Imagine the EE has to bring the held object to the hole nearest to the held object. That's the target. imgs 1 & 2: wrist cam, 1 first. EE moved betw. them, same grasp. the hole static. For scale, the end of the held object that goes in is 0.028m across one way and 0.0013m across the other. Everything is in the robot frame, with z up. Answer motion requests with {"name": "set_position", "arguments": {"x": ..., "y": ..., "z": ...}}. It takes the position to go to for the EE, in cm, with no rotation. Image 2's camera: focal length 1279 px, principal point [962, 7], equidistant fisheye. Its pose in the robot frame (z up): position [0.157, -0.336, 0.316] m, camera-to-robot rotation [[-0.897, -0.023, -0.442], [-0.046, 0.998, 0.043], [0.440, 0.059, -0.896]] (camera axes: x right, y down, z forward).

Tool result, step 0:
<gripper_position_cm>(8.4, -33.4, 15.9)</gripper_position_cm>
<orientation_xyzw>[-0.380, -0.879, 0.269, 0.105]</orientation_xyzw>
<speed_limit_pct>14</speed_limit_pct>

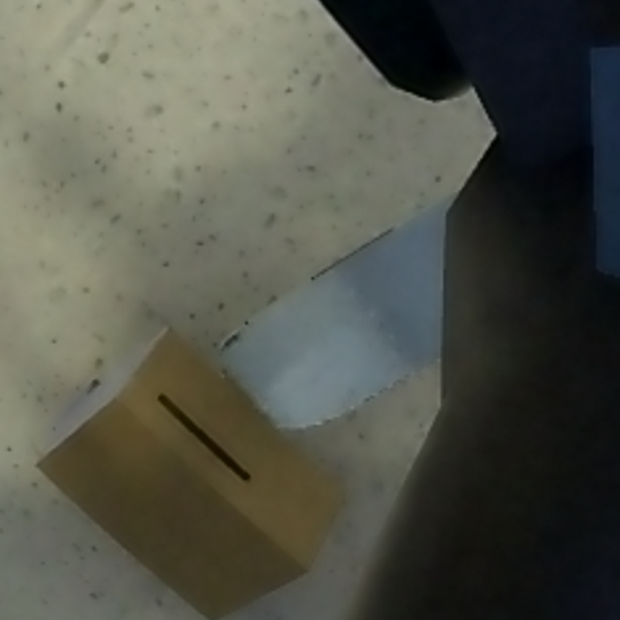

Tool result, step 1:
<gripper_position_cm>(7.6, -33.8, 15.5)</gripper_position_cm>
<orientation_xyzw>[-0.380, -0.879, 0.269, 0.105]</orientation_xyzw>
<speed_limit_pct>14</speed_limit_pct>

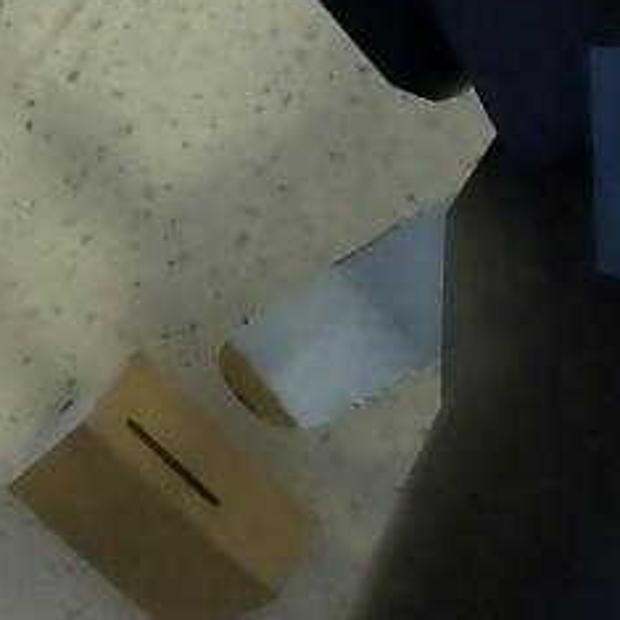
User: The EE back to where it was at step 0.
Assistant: {"name": "set_position", "arguments": {"x": 8.4, "y": -33.4, "z": 15.9}}
